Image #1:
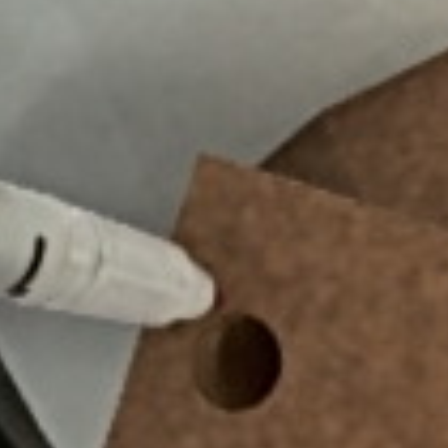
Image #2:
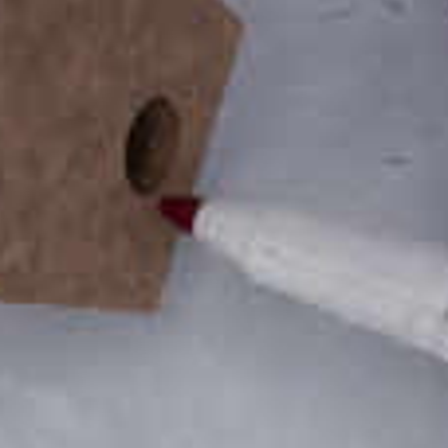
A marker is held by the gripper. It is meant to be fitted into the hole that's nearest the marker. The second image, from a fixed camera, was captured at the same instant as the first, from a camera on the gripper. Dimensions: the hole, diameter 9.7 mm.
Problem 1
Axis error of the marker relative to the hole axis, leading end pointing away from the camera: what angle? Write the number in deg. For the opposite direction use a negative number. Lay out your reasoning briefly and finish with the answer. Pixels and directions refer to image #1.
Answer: If it were straight, the marker would be seen about 25° from end-on
It's seen about 24° from end-on
Its tail end leans 25 - 24 = 1° closer to the camera, so its leading end points farther from the camera
Answer: 1
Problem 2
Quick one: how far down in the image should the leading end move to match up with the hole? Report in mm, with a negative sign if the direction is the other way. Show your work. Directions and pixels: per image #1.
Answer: Leading end at (218, 300), hole at (235, 361)
Gap along the axis ≈ 0.8 mm
Pushed straight in, it lands at (222, 300)
Its miss has a component of 56.8 px up in the image
Scale that way ≈ 10.32 px/mm
Offset = 56.8 / 10.32 = 5.5 mm
Answer: 5.5
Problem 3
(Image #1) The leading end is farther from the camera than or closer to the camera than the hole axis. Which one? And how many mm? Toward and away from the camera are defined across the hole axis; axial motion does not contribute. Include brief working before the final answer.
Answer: Image #1: leading end at (218, 300), hole at (235, 361)
Image #2: leading end at (160, 204), hole at (153, 148)
Let g be the gap along the axis, d the offset away from image #1's camera, and s the offset downward in image #1
s ≈ -5.5 mm
In image #1 it looks 2.6 mm out along the axis: 0.42 g + 0.91 d + 0.03 s = 2.6
In image #2 it looks 2.3 mm out along the axis: 0.82 g + 0.58 d - 0.02 s = 2.3
Solving: g = 0.8 mm, d = 2.7 mm
Answer: 2.7 mm farther
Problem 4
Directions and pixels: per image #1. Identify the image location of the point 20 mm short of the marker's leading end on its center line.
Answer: (129, 275)
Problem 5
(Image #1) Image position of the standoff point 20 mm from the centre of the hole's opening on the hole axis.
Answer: (144, 344)
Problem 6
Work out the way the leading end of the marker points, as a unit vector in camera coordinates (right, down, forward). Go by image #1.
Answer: [0.54, 0.18, 0.82]
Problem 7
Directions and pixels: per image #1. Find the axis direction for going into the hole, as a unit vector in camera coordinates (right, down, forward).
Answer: [0.56, 0.17, 0.81]
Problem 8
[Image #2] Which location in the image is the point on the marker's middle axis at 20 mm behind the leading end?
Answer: (315, 257)
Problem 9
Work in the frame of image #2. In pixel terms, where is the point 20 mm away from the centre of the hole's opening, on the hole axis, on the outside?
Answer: (319, 194)
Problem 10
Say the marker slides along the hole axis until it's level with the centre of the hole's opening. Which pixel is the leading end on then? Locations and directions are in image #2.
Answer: (155, 203)
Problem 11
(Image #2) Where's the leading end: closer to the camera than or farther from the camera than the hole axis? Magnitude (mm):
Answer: 3.1 mm farther
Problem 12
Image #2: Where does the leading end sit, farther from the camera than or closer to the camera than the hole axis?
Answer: farther
